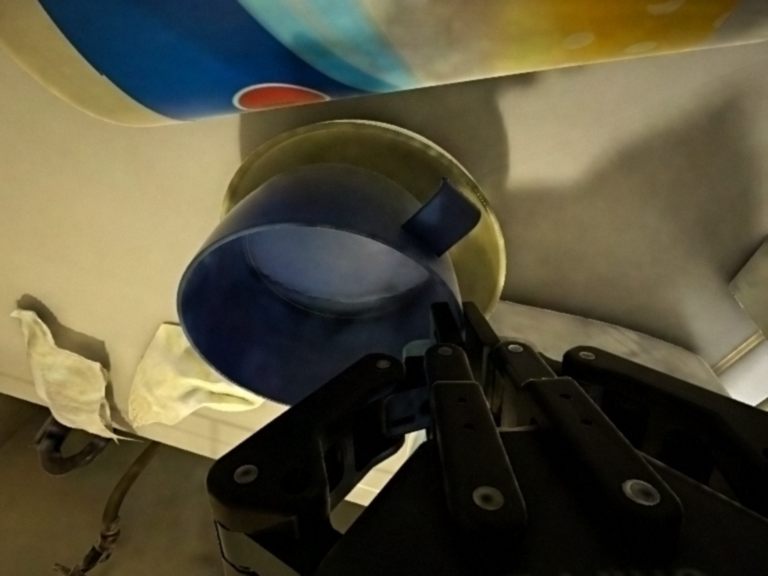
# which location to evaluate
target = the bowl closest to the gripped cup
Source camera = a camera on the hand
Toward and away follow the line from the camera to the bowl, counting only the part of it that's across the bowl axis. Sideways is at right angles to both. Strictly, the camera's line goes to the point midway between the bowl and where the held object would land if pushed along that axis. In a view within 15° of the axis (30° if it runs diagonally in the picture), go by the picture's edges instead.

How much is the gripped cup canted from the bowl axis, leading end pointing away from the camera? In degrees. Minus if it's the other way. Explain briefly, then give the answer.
If it were straight, the gripped cup would be seen about 38° from end-on
It's seen about 39° from end-on
Its tail end leans 39 - 38 = 1° away from the camera, so its leading end points toward the camera
So: -1
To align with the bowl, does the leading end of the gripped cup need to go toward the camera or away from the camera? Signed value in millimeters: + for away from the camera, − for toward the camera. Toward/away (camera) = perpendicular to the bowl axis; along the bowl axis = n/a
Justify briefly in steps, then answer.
Leading end at x=340, y=252, bowl at x=357, y=268
Gap along the axis ≈ 6.8 mm
Pushed straight in, it lands at x=343, y=244
Its miss has a component of 16.8 px toward the camera
Scale that way ≈ 1.62 px/mm
Offset = 16.8 / 1.62 = 10.4 mm
So: +10.4
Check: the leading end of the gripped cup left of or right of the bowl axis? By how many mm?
Left, 10.5 mm
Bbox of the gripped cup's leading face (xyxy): [240, 161, 438, 318]
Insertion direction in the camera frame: [0.18, -0.62, 0.76]
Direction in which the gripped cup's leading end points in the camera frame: [0.05, -0.68, 0.73]
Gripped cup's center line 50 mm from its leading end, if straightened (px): x=305, y=326
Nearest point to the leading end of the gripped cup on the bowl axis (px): x=353, y=276
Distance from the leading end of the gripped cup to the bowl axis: 14.7 mm
